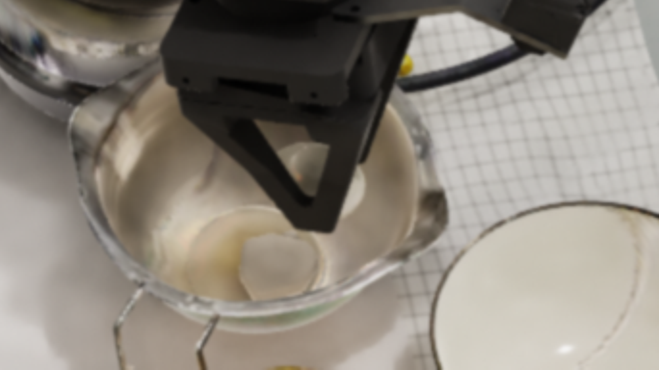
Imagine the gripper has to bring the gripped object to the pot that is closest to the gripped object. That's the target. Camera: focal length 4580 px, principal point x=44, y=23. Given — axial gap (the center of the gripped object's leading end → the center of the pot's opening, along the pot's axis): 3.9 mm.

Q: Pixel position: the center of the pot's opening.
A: x=256, y=170

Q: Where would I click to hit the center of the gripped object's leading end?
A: x=313, y=189

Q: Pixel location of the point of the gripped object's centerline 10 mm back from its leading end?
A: x=316, y=169

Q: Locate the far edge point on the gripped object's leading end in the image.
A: x=311, y=153

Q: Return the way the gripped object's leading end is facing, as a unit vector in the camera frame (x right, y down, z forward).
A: [-0.09, 0.71, 0.70]

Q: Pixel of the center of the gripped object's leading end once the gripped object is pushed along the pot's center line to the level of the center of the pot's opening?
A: x=313, y=196

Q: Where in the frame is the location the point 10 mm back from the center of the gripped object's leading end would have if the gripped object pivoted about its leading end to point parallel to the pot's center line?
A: x=312, y=172

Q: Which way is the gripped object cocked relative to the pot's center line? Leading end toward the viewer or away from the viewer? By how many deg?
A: 6 degrees toward

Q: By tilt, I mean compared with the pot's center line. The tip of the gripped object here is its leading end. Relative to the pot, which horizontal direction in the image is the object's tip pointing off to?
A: Left

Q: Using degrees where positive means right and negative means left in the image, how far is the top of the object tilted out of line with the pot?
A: 8°

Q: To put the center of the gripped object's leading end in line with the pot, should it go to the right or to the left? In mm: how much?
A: 19.6 mm left

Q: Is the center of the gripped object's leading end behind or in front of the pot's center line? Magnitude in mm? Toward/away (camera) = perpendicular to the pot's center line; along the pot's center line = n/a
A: 11.7 mm in front

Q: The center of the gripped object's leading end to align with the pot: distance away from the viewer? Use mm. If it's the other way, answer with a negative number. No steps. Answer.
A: +11.7
